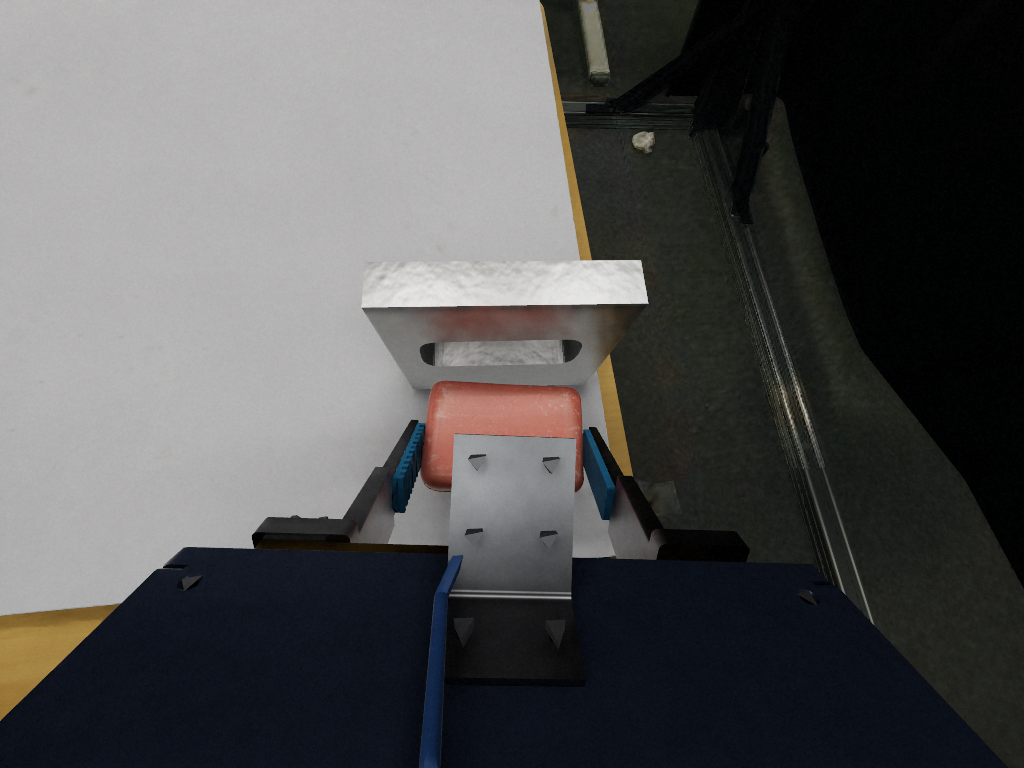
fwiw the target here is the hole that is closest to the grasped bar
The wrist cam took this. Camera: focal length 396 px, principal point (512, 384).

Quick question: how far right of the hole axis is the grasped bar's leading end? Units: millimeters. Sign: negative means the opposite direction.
2
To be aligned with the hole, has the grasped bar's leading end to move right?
no
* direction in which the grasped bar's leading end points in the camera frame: [0.03, -0.92, 0.38]
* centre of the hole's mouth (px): (501, 354)
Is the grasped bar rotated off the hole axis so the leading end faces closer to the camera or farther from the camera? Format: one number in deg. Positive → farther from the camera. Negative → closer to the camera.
5
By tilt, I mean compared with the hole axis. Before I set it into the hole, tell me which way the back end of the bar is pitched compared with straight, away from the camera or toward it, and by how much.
Toward the camera by 5°
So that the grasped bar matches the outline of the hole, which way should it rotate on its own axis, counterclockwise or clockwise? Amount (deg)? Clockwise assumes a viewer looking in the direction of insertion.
0°
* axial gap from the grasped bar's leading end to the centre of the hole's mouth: 15 mm
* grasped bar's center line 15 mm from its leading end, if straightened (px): (506, 415)
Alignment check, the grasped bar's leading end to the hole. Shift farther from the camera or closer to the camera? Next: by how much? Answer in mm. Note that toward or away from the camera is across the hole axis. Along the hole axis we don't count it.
12 mm closer
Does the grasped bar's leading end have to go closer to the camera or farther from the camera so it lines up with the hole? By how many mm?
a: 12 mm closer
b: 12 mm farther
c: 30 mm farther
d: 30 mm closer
a
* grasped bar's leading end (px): (505, 388)
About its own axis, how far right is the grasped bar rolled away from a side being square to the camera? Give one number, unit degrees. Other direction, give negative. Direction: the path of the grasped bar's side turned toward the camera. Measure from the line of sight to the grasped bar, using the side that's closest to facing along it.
1
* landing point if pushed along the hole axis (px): (504, 362)
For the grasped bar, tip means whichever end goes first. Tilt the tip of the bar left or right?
Left
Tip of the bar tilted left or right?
Right
